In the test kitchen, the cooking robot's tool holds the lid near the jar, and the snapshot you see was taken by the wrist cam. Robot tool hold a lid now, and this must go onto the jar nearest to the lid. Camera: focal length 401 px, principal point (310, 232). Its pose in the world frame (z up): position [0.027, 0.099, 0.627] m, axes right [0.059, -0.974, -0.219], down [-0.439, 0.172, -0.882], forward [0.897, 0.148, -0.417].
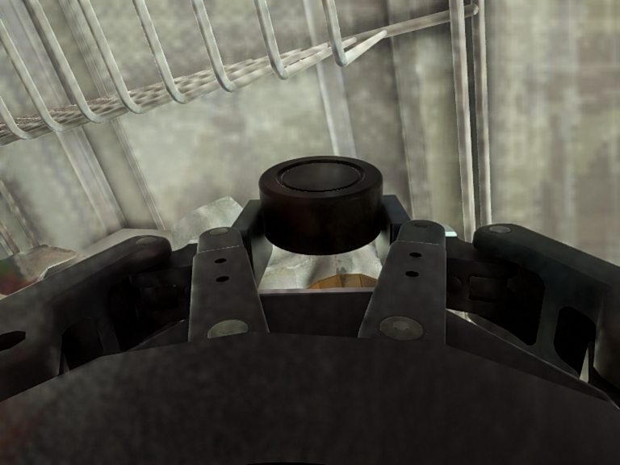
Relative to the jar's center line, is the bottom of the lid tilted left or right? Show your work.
Bottom at (322, 224)
10 mm back along its center line: (321, 199)
If it were straight, that would be at (316, 199)
The difference has a component of 4.8 px right
At about 2.77 px/mm, that's 4.8 / 2.77 = 1.7 mm
Its top leans asin(1.7 / 10) = 10° that way, so its bottom points left
So: Left
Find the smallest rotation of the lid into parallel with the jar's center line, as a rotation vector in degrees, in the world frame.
[-10, 3, 0]
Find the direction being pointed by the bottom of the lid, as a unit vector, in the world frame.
[0.05, 0.18, -0.98]
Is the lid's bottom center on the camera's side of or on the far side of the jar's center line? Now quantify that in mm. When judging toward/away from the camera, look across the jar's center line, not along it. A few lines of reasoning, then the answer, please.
Bottom at (322, 224), jar at (339, 299)
Gap along the axis ≈ 34.3 mm
Pushed straight on, it lands at (339, 299)
Its miss has a component of 0.0 px towards the camera
Scale that way ≈ 1.42 px/mm
Offset = 0.0 / 1.42 = 0.0 mm
So: 0.0 mm
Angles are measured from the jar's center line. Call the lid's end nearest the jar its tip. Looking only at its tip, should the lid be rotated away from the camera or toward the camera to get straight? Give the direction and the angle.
Toward the camera, 4°
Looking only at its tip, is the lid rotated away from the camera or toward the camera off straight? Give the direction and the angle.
Away from the camera, 4°
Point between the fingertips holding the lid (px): (322, 220)
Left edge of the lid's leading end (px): (262, 228)
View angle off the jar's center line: 55 deg
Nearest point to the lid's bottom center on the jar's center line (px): (322, 224)
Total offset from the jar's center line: 0.1 mm
